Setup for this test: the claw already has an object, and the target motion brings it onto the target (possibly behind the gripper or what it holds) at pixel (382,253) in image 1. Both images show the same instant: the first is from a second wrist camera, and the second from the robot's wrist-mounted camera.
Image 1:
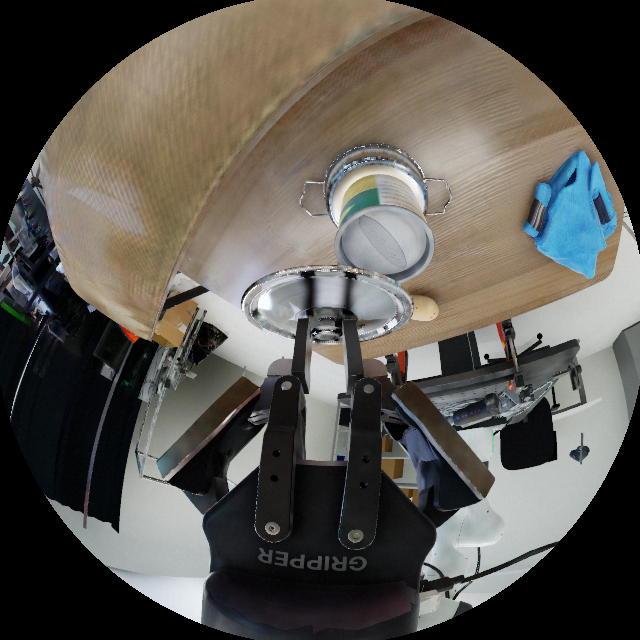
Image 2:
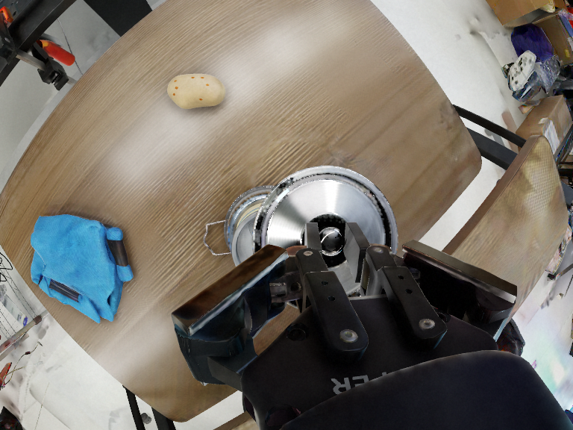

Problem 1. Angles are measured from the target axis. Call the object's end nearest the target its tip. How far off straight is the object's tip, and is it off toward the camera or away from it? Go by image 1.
10°, toward the camera

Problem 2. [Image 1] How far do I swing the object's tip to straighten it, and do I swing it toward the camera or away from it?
10°, away from the camera

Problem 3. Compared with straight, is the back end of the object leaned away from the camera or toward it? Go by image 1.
Away from the camera

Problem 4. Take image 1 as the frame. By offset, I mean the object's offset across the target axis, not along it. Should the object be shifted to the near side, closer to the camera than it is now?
Yes

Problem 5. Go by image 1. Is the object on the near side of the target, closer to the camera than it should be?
No

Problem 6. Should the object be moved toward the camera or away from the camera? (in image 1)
toward the camera

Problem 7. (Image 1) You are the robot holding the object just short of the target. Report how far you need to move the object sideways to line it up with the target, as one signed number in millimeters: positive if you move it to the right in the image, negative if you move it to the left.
+31.7 mm

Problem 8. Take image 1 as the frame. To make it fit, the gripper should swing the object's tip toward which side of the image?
Right

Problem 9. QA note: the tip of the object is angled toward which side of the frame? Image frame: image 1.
Left
